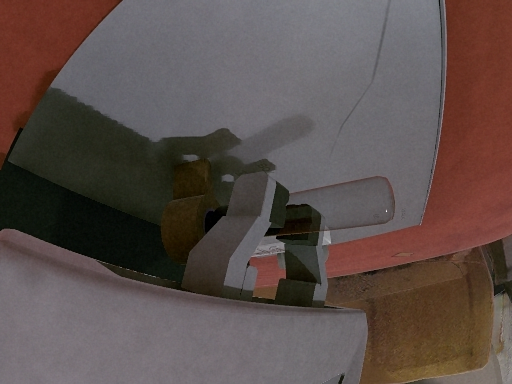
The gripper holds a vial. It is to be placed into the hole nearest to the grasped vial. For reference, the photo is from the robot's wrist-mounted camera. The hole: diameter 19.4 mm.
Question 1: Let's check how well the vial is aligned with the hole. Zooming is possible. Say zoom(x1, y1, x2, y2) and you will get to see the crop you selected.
zoom(150, 130, 330, 310)
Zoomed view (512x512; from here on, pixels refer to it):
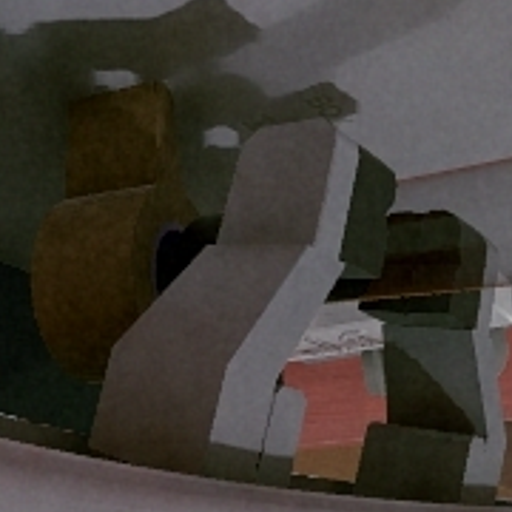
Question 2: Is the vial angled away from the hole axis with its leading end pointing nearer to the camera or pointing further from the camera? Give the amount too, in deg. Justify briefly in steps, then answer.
If it were straight, the vial would be seen about 67° from end-on
It's seen about 44° from end-on
Its rear end leans 67 - 44 = 23° nearer to the camera, so its leading end points further from the camera
So: Further, 23°
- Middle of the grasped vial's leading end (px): (214, 263)
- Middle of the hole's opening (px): (179, 280)
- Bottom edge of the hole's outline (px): (186, 331)
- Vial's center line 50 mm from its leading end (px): (456, 230)
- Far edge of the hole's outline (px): (200, 277)
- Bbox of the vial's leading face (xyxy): [176, 214, 248, 313]
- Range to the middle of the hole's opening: 14.1 cm
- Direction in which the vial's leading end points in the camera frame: [-0.77, 0.17, 0.62]
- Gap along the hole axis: 7.6 mm
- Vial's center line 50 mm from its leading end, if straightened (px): (487, 226)
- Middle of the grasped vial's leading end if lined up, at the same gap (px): (216, 275)
